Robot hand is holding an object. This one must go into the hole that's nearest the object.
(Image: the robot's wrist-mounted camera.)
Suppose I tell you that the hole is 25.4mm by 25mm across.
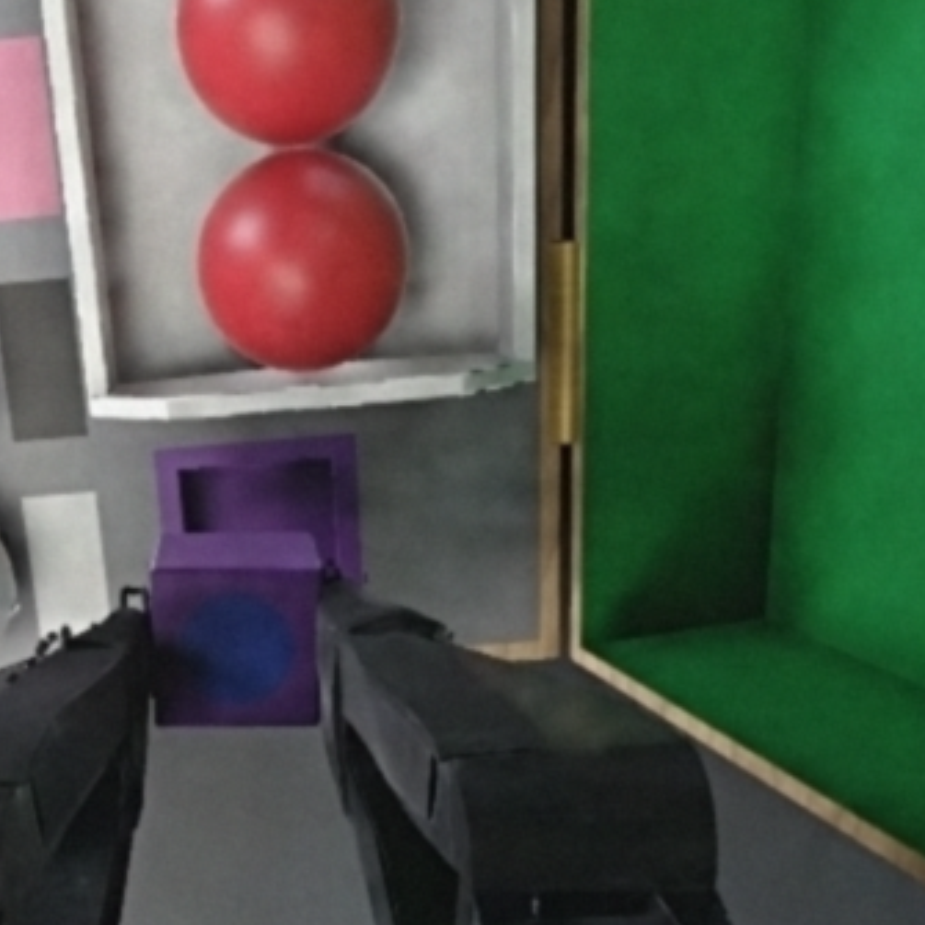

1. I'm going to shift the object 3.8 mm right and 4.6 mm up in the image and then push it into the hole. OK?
Not yet. Turn the object 3.3 degrees counterclockwise, as seen from its back end. Then make that move, and slide it straight in.

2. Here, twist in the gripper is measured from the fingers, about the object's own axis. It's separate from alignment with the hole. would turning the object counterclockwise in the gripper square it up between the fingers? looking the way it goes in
yes
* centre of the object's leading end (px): [235, 605]
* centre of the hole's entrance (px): [260, 540]
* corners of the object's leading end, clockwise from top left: [159, 532], [311, 530], [309, 675], [162, 676]
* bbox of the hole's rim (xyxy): [176, 458, 342, 618]
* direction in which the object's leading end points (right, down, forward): [0.01, -0.31, 0.95]
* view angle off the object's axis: 15.4 degrees
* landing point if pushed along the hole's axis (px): [237, 567]
